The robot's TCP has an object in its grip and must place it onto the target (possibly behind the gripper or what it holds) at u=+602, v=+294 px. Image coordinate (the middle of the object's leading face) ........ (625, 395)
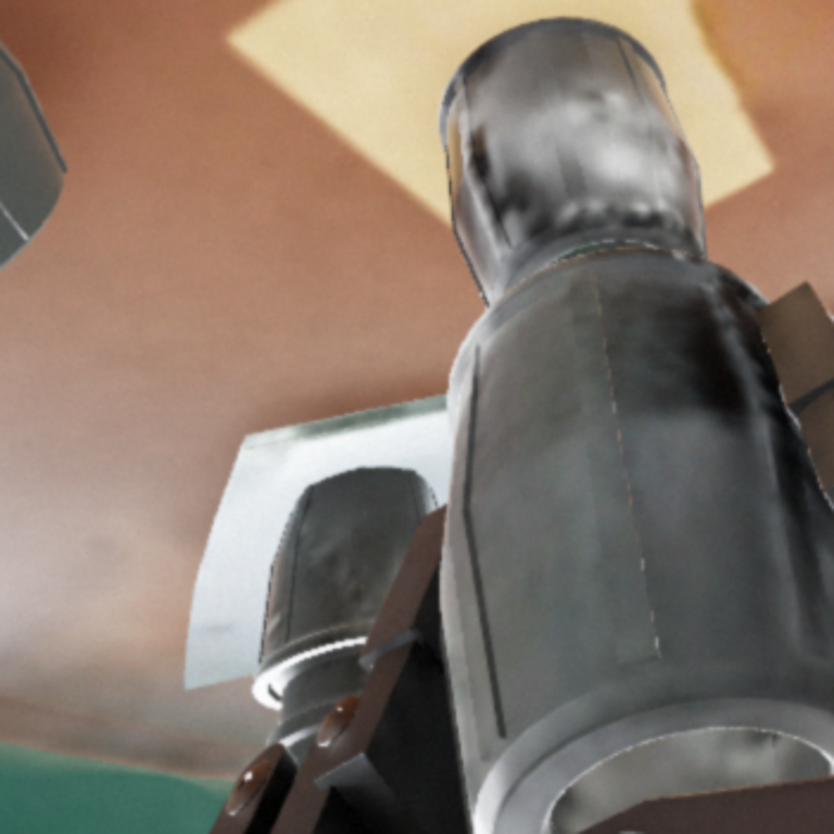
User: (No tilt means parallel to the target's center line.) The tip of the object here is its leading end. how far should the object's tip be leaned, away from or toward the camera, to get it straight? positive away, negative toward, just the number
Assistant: -18°
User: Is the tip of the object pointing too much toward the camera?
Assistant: No
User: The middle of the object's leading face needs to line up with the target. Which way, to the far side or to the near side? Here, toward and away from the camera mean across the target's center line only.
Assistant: Far side
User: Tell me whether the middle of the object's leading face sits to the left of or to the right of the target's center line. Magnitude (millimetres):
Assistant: 0.5 mm left
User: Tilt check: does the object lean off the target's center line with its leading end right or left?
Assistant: Right
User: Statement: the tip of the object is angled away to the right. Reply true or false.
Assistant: true
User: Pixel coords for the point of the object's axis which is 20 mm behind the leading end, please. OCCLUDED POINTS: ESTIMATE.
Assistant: (647, 529)
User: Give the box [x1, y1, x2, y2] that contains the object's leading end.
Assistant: [449, 245, 795, 522]
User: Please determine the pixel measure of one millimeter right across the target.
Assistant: 6.3
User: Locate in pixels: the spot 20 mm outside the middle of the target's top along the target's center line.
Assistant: (633, 412)
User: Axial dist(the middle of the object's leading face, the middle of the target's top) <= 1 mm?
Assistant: No
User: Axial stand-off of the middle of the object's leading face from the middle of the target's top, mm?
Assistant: 19.6 mm
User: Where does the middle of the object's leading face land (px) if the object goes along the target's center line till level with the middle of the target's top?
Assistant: (595, 279)
